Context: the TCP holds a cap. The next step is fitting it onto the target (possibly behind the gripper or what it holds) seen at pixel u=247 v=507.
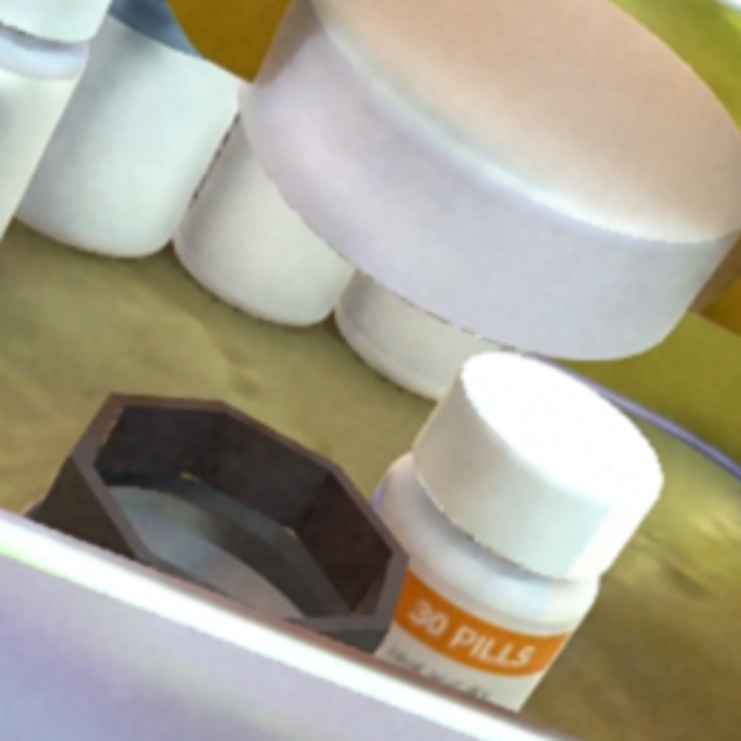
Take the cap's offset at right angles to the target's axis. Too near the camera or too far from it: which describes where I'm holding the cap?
Too near the camera.
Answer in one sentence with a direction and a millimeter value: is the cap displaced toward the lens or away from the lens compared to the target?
It is displaced 1.3 mm toward the lens.
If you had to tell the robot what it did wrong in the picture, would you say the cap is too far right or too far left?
I'd say it's too far right.
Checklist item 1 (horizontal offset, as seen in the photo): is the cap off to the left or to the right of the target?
Right
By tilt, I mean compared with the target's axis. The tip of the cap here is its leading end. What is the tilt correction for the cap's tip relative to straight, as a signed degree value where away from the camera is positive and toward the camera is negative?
-9°
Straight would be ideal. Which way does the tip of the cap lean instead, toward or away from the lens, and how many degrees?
Away from the lens, 9°
